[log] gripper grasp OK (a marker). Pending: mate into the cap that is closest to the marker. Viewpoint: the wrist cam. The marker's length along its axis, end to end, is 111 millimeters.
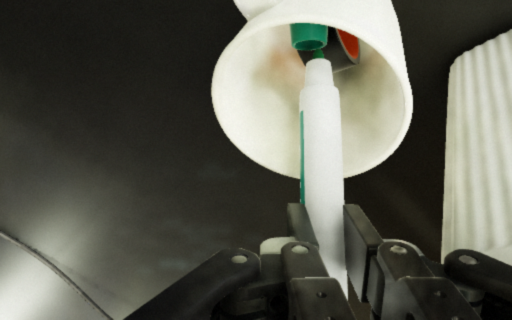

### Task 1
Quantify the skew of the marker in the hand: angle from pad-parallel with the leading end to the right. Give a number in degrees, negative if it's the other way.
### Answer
1
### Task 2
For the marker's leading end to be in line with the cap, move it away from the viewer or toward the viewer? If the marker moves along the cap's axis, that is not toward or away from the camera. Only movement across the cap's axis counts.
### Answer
away
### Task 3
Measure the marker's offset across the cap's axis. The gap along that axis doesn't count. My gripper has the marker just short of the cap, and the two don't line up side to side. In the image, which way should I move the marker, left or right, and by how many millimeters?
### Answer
Left, 4.1 mm
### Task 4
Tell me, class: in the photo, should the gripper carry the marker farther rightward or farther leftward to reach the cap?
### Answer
It should carry it farther leftward.
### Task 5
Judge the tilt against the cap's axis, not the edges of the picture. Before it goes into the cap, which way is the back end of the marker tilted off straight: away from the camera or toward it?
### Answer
The back end is tilted 12° toward the camera.
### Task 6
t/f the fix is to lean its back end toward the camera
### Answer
false
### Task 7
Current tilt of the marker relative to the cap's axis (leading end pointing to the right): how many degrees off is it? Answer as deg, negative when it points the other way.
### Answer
-1
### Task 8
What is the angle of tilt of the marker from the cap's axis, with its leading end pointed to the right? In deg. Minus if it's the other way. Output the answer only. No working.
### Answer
-1
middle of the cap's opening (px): [309, 45]
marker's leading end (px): [318, 50]
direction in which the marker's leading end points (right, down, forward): [0.02, -0.96, 0.27]
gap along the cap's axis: 0.0036 m
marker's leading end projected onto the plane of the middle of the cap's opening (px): [318, 42]
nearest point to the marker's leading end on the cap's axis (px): [309, 52]
